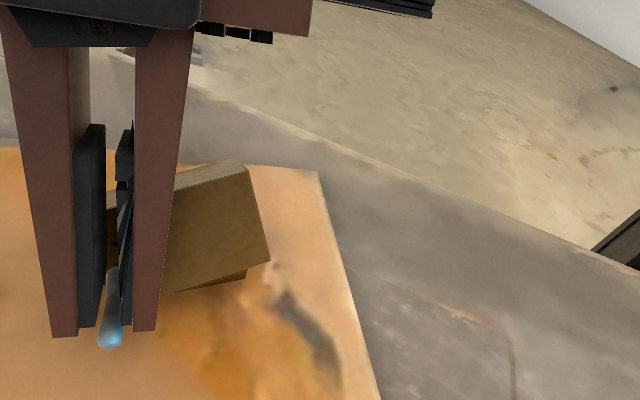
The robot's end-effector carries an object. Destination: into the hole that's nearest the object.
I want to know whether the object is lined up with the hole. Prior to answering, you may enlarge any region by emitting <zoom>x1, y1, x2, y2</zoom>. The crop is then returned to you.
<zoom>50, 200, 180, 330</zoom>
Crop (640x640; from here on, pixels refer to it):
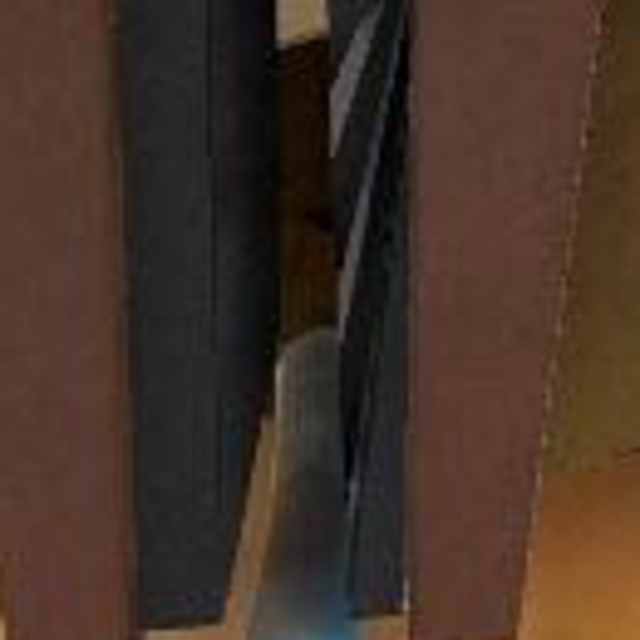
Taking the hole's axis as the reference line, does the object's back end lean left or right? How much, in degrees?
right, 2 degrees
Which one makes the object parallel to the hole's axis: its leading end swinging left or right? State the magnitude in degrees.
right, 2 degrees
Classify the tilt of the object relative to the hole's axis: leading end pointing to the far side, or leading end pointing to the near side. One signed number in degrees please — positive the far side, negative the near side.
-4
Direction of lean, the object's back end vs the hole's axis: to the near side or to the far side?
far side
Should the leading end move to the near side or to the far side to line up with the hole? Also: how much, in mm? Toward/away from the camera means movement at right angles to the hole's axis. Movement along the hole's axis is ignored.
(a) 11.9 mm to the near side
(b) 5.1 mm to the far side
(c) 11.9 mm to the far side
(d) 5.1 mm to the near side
d
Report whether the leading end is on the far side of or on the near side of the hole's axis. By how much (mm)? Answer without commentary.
far side, 5.1 mm
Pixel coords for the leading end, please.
[328, 355]
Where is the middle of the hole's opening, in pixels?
[331, 256]
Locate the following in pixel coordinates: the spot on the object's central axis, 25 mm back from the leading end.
[300, 632]
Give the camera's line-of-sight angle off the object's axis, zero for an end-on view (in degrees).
28 degrees
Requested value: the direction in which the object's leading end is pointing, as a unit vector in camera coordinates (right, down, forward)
[-0.35, -0.34, 0.87]
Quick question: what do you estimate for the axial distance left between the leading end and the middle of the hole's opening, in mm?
1.1 mm
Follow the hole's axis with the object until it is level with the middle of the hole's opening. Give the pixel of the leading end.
[329, 346]
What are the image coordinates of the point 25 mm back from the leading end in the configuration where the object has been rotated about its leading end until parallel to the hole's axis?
[285, 595]
